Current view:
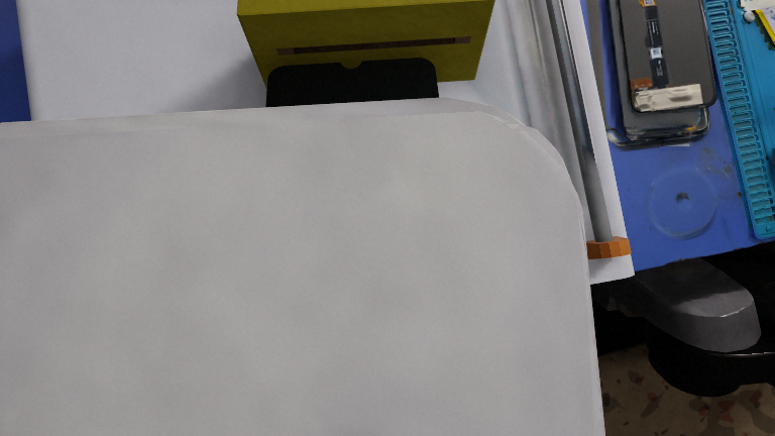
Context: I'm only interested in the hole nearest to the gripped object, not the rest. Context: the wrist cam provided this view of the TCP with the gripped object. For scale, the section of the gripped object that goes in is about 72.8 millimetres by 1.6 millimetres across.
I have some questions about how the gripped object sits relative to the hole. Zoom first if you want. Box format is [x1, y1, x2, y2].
[140, 0, 470, 330]
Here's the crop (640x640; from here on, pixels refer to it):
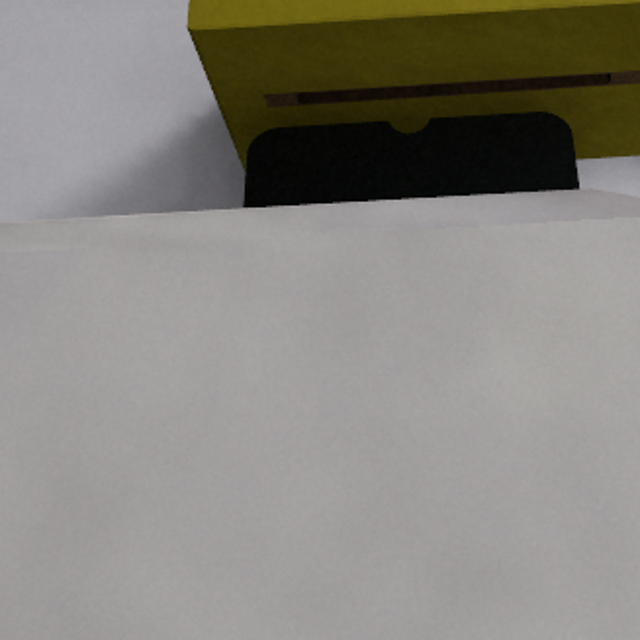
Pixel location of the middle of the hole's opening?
(454, 88)
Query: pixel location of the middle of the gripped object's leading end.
(409, 121)
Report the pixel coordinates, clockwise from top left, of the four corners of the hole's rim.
(295, 93), (611, 73), (609, 84), (298, 104)
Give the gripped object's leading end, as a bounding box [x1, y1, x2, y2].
[261, 110, 556, 133]
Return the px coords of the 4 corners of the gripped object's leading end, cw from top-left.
(261, 128), (556, 110), (555, 115), (263, 133)
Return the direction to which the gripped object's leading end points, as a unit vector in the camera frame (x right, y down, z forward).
[-0.06, -0.91, 0.41]
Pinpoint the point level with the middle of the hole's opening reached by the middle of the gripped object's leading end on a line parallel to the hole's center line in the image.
(407, 79)
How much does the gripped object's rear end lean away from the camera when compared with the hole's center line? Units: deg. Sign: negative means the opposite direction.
-1
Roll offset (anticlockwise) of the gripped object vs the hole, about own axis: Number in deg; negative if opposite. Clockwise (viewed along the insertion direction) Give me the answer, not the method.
1
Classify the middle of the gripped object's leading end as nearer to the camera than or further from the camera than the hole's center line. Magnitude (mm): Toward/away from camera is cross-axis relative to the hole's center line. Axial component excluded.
3.6 mm nearer
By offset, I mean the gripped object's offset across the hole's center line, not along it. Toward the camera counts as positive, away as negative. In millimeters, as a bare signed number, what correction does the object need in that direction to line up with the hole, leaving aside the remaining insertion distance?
-3.6
